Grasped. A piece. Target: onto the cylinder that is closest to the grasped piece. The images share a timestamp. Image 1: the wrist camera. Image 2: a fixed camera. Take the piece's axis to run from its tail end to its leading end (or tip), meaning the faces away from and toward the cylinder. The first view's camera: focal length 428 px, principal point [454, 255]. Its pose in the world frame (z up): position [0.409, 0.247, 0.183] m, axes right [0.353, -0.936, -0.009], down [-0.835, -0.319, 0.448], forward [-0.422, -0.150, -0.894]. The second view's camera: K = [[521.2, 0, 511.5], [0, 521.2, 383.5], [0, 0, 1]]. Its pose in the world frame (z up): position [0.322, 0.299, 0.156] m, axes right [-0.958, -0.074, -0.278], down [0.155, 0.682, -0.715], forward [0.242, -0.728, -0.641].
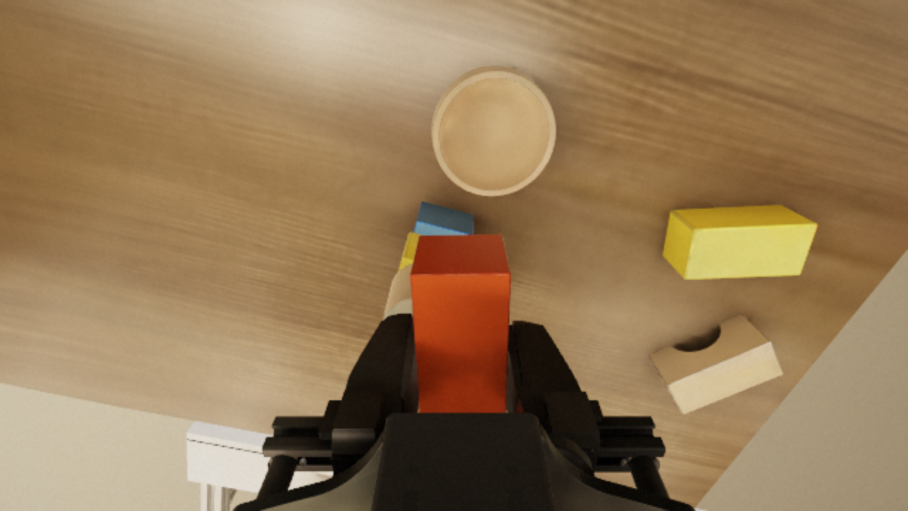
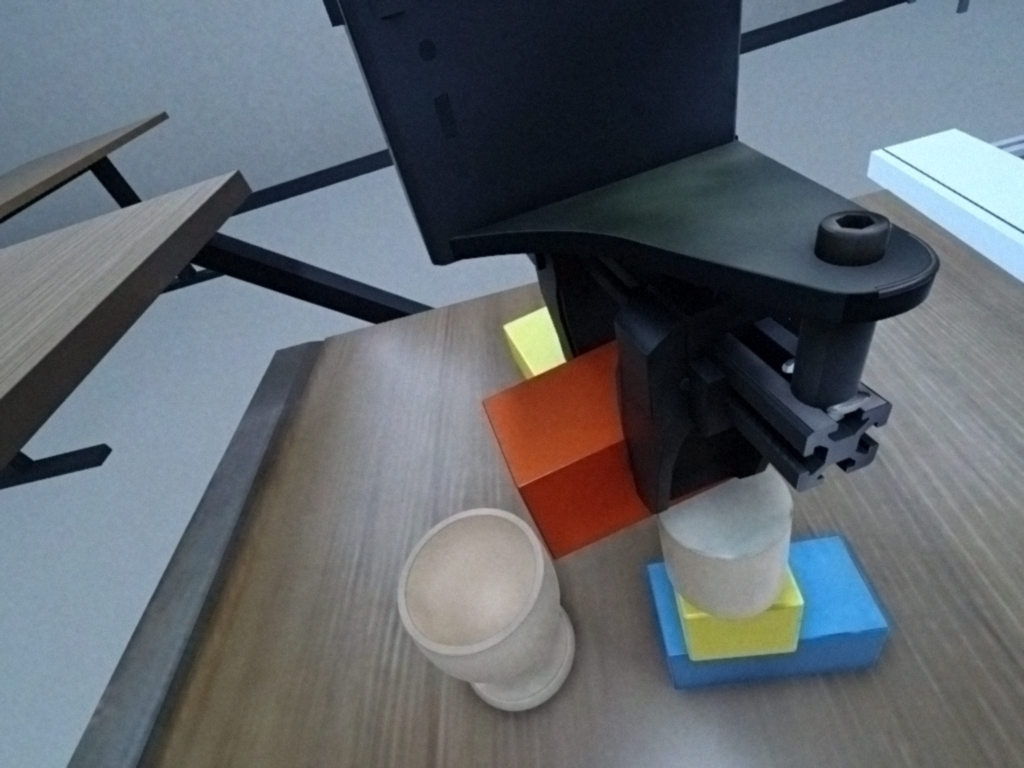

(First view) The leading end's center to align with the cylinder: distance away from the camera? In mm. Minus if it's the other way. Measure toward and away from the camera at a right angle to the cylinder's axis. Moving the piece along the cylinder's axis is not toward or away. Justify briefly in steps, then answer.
The first view: leading end at [461, 309], cylinder at [419, 330]
The second view: leading end at [643, 463], cylinder at [720, 498]
Let g be the gap along the axis, d the offset away from the first view's camera, and s the offset to the right in the first view
s ≈ 15.7 mm
In the first view it looks -9.6 mm out along the axis: 0.6 g + 0.8 d - 0.06 s = -9.6
In the second view it looks -17.8 mm across the axis (right is positive): 0.89 d - 0.45 s = -17.8
Solving: g = 1.7 mm, d = -12.1 mm
=> 12.1
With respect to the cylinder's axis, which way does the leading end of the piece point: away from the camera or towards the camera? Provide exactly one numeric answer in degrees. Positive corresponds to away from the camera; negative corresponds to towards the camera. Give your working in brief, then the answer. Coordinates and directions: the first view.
If it were straight, the piece would be seen about 34° from end-on
It's seen about 32° from end-on
Its tail end leans 34 - 32 = 2° towards the camera, so its leading end points away from the camera
=> 2
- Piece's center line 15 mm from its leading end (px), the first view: [461, 332]
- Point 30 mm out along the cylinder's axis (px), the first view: [411, 385]
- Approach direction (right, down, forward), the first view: [0.01, -0.45, 0.89]
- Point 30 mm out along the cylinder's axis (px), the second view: [716, 410]
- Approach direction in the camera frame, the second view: [0.28, 0.72, 0.64]
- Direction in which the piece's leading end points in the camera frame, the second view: [0.30, 0.71, 0.64]
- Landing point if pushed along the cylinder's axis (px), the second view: [643, 466]
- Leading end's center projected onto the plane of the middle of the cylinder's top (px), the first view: [461, 306]
